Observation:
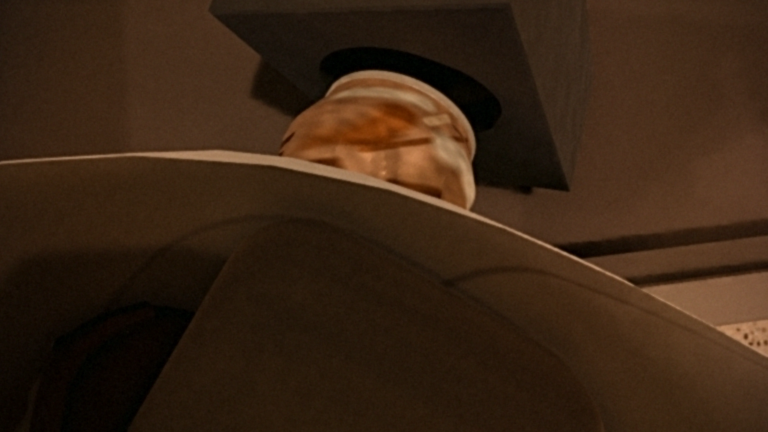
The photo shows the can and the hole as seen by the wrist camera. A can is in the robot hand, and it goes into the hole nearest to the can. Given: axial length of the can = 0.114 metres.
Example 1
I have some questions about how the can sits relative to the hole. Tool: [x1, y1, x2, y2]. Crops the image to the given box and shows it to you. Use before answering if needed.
[210, 0, 560, 350]
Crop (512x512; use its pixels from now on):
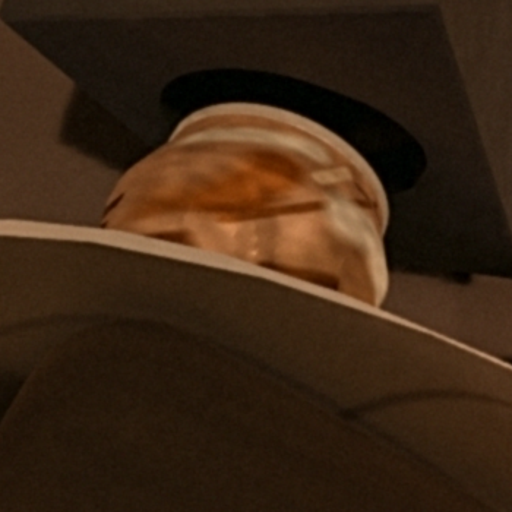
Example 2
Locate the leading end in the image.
(275, 191)
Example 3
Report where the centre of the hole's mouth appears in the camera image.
(290, 143)
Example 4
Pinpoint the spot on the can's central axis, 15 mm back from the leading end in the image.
(254, 239)
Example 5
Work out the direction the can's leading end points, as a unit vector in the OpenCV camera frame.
[0.34, -0.82, 0.46]
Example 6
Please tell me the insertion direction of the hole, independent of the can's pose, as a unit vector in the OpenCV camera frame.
[0.26, -0.95, 0.15]
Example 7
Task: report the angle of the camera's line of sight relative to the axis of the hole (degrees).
68°
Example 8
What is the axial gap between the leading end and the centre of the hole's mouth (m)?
0.014 m
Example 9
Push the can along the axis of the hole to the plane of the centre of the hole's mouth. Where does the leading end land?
(290, 137)
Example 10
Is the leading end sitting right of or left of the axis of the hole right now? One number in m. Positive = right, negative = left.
0.000
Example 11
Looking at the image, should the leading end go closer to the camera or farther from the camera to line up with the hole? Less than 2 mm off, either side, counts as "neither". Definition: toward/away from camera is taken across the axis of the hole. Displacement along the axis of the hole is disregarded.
Farther
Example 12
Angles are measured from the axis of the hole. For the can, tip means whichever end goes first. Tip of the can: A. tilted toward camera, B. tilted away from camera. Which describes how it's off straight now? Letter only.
B
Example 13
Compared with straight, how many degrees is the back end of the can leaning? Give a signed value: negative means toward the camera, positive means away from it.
-19°
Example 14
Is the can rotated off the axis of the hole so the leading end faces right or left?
Right
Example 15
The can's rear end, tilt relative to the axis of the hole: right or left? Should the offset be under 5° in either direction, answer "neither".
Left
